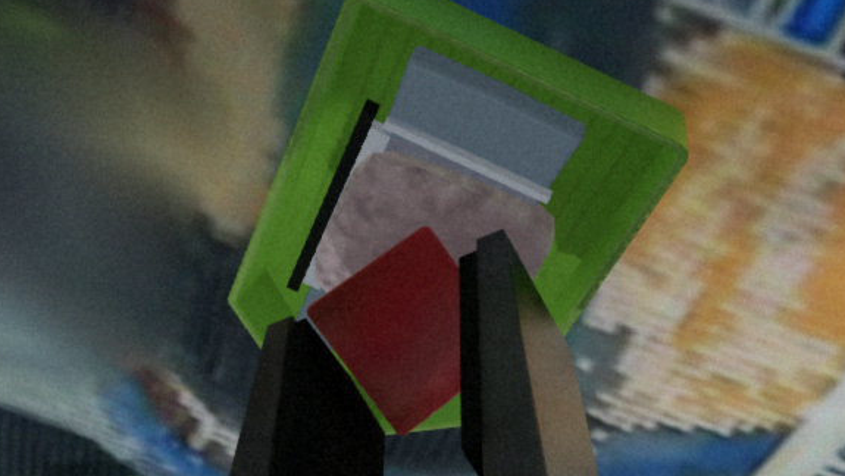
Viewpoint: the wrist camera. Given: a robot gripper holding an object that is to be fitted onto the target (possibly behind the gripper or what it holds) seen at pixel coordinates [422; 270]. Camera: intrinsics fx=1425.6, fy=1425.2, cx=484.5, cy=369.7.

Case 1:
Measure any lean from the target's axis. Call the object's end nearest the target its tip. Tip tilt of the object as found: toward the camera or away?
As found, the tip is tilted 29° away from the camera.
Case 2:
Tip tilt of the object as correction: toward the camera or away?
As correction, the tip should be tilted 29° toward the camera.
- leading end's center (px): [414, 331]
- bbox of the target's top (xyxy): [307, 161, 549, 364]
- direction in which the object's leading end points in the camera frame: [0.10, -0.40, 0.91]
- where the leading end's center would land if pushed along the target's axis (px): [435, 274]
